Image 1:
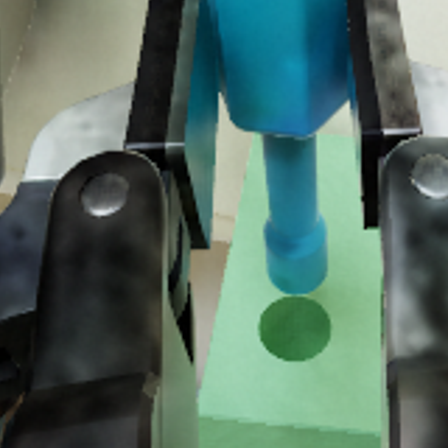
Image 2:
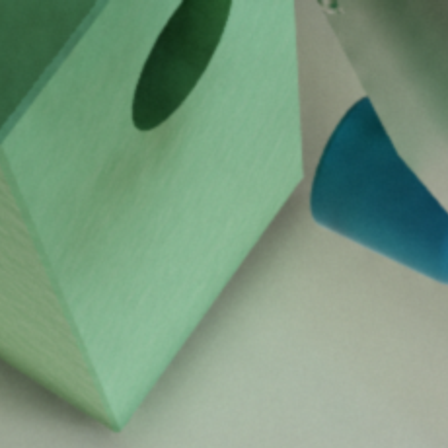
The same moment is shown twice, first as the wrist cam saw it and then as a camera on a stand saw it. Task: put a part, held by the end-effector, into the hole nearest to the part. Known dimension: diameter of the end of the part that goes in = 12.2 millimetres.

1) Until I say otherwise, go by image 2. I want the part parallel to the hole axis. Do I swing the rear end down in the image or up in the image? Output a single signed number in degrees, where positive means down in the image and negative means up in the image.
6

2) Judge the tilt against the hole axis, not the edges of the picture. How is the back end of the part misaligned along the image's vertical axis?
Tilted up

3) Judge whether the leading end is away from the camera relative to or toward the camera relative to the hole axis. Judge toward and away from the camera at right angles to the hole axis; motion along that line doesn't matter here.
away

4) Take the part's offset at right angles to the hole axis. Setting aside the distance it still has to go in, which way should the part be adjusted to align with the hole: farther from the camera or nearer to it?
Nearer

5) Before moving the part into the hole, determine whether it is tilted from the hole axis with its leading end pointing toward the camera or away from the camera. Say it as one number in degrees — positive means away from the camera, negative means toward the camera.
6

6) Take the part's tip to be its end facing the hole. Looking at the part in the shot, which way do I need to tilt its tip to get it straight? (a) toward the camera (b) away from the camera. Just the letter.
a
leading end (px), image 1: (297, 267)
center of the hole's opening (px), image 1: (295, 327)
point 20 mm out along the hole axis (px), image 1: (299, 262)
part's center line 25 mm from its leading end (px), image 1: (293, 190)
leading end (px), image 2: (343, 158)
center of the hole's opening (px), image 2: (182, 53)
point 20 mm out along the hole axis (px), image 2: (377, 174)
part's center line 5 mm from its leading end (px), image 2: (393, 182)
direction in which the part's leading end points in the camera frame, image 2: [-0.86, -0.46, 0.21]
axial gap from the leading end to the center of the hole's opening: 16.4 mm
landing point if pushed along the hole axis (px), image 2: (186, 60)
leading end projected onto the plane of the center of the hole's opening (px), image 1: (294, 320)

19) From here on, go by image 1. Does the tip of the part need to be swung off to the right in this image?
No.
